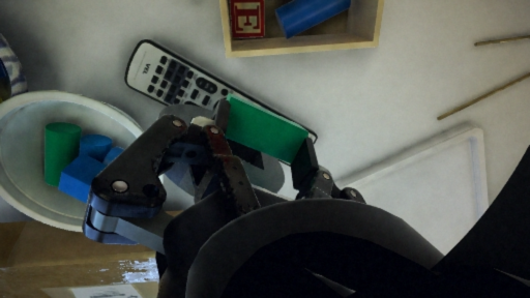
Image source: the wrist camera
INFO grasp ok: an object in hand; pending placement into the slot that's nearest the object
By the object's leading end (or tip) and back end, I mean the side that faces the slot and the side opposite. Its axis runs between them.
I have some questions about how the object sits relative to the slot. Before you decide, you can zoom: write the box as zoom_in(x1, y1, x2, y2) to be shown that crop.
zoom_in(160, 60, 360, 260)
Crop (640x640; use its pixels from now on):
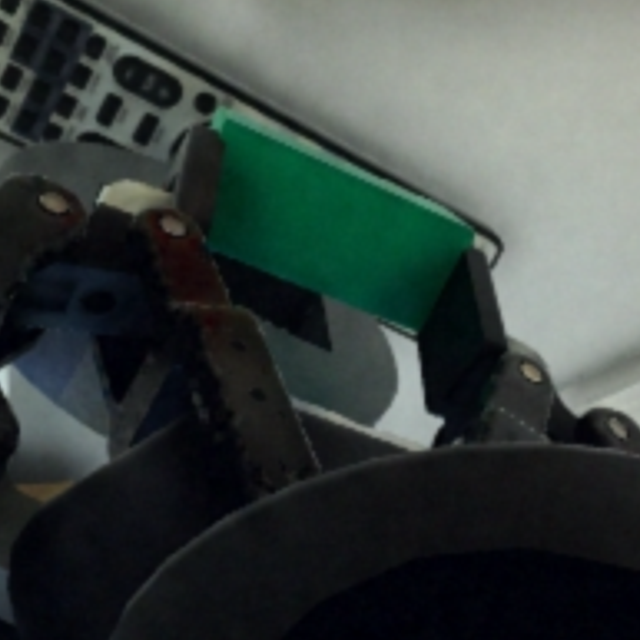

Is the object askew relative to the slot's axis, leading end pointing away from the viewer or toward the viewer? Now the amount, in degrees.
Toward, 9°

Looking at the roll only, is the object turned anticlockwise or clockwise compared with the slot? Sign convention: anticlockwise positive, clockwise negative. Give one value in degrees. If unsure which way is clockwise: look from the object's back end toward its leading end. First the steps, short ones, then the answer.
Across its leading end, its midline runs from (174, 222) to (409, 318)
Matched to the slot, that would run from (174, 223) to (408, 317)
So it's rolled about 1° clockwise
So: -1

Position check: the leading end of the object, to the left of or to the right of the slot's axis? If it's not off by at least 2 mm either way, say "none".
Right

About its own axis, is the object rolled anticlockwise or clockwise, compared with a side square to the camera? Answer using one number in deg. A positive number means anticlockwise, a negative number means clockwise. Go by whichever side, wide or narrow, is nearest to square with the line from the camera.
14

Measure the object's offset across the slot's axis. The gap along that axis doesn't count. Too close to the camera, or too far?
Too close.
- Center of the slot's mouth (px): (215, 267)
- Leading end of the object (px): (296, 272)
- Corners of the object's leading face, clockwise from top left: (173, 209), (396, 301), (423, 337), (174, 237)
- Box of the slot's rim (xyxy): [82, 183, 333, 354]
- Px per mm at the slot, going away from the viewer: 1.7
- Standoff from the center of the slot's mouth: 13.3 mm
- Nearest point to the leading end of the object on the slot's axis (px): (242, 223)
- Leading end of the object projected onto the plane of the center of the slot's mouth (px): (267, 316)
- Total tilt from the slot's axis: 12°
